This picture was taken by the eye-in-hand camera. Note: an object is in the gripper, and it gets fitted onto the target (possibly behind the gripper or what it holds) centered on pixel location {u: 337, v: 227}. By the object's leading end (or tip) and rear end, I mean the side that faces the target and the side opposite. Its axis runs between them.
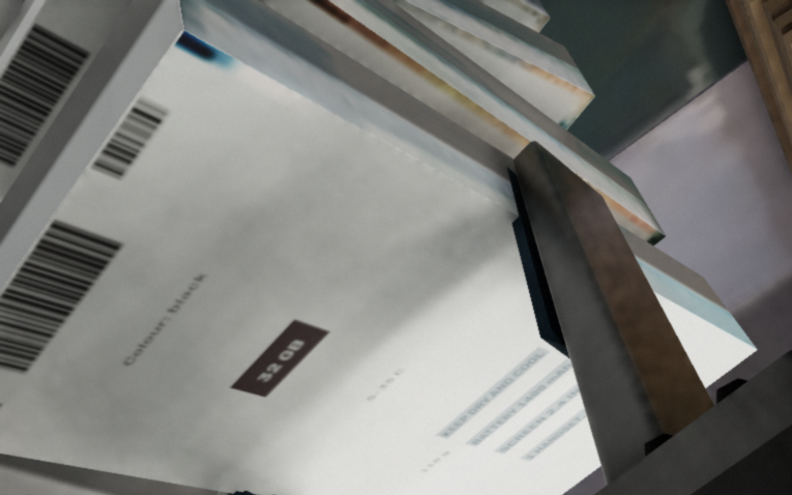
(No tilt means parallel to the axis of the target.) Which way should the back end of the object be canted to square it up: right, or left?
It should be canted left.
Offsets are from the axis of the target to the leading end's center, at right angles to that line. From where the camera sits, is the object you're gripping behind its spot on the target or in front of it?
Behind
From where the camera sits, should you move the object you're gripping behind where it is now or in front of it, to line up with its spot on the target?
In front
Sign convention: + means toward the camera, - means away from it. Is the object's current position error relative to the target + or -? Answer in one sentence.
The error is -.
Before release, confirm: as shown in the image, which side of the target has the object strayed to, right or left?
Right
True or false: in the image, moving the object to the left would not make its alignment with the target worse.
True
